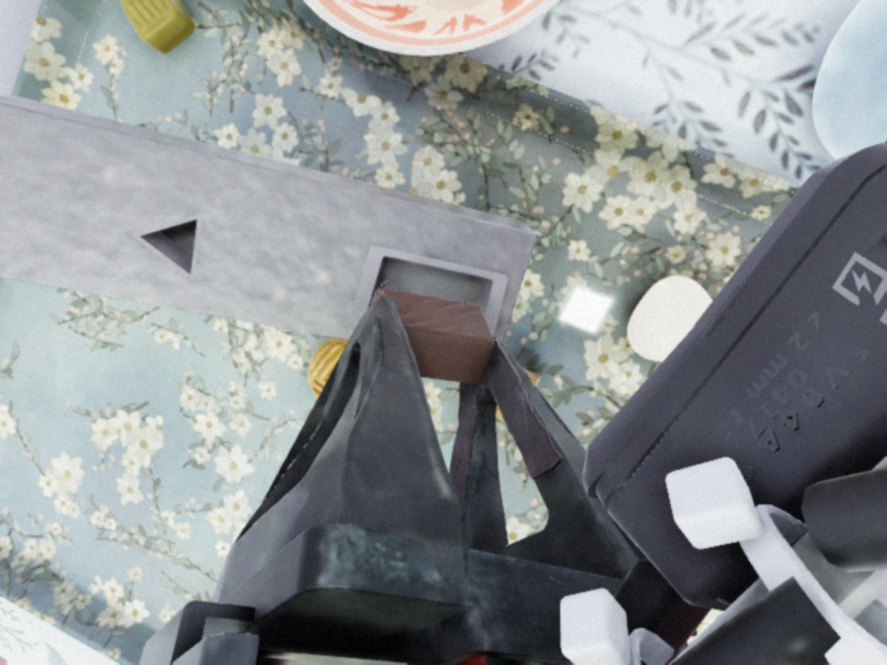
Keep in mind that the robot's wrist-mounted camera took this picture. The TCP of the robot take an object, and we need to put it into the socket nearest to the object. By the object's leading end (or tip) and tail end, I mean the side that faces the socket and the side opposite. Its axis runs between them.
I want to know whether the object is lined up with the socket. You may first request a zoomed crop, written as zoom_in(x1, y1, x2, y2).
zoom_in(250, 110, 550, 410)
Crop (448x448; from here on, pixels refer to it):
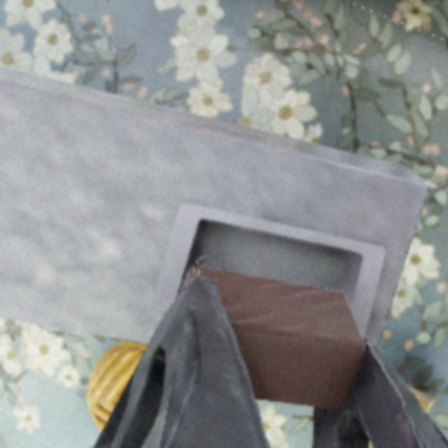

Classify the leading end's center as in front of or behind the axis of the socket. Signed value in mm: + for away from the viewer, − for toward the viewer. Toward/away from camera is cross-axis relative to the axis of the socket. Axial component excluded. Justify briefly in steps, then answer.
Leading end at [257, 305], socket at [272, 278]
Gap along the axis ≈ 10.9 mm
Pushed straight in, it lands at [251, 287]
Its miss has a component of 0.6 px away from the viewer
Scale that way ≈ 4.39 px/mm
Offset = 0.6 / 4.39 = 0.1 mm
So: 0.1

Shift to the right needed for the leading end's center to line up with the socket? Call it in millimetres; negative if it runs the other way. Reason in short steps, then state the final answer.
Leading end at [257, 305], socket at [272, 278]
Gap along the axis ≈ 10.9 mm
Pushed straight in, it lands at [251, 287]
Its miss has a component of 22.4 px to the left
Scale that way ≈ 4.68 px/mm
Offset = 22.4 / 4.68 = 4.8 mm
So: 4.8

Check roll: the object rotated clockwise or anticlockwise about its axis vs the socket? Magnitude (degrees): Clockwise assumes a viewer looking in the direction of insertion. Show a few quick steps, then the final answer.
Across its leading end, its midline runs from [176, 291] to [334, 318]
Matched to the socket, that would run from [176, 292] to [334, 317]
So it's rolled about 0°
So: 0°

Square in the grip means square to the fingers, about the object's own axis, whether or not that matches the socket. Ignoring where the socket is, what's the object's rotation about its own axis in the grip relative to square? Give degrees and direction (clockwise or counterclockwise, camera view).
14° counterclockwise

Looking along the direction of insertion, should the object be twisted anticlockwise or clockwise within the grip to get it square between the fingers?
clockwise

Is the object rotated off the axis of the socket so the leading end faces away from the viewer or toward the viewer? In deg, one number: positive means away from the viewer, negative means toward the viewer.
-12

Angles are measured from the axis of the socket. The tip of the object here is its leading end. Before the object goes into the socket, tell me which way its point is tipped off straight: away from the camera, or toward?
Toward

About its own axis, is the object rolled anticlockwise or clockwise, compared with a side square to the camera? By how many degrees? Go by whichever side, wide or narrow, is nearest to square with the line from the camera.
clockwise, 29°

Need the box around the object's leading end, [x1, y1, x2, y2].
[170, 263, 338, 346]

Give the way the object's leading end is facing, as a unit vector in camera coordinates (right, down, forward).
[-0.17, -0.57, 0.80]

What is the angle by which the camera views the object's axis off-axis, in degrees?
34°

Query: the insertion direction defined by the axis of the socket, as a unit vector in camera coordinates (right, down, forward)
[-0.15, -0.38, 0.91]

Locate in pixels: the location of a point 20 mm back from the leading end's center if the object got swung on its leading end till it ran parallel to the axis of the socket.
[271, 344]
